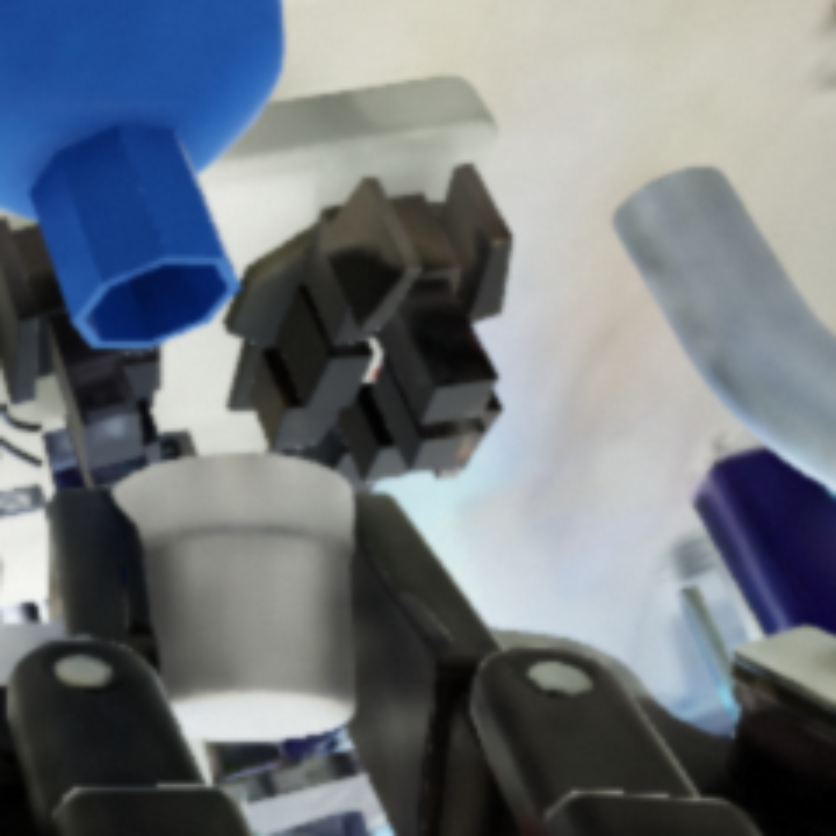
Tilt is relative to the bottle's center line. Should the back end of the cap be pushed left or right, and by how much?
Right, 15°

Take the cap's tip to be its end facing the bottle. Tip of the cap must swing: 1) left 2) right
1
